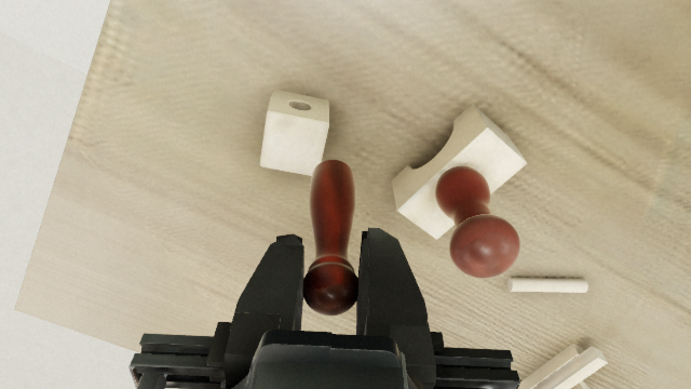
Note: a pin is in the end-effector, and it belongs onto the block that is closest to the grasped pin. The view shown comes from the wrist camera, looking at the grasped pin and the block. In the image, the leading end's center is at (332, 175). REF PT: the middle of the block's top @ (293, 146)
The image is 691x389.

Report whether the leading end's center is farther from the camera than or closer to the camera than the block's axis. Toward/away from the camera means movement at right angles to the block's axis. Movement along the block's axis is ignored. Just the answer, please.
farther
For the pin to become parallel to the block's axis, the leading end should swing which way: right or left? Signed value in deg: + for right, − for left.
1
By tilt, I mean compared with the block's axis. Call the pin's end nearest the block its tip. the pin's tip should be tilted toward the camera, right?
no
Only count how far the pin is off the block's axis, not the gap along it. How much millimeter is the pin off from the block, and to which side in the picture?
19.0 mm to the right
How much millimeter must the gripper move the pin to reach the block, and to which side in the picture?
19.0 mm to the left
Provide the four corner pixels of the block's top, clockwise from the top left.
(266, 111), (329, 123), (317, 178), (259, 167)
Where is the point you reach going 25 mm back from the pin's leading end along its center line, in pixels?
(332, 212)
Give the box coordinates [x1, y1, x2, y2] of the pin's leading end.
[312, 158, 353, 192]
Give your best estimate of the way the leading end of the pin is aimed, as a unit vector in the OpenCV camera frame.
[-0.01, -0.61, 0.79]
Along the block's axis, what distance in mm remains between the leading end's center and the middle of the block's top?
19.8 mm
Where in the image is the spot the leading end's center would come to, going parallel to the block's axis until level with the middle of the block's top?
(333, 154)
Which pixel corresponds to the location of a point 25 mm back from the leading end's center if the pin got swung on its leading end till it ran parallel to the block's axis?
(331, 208)
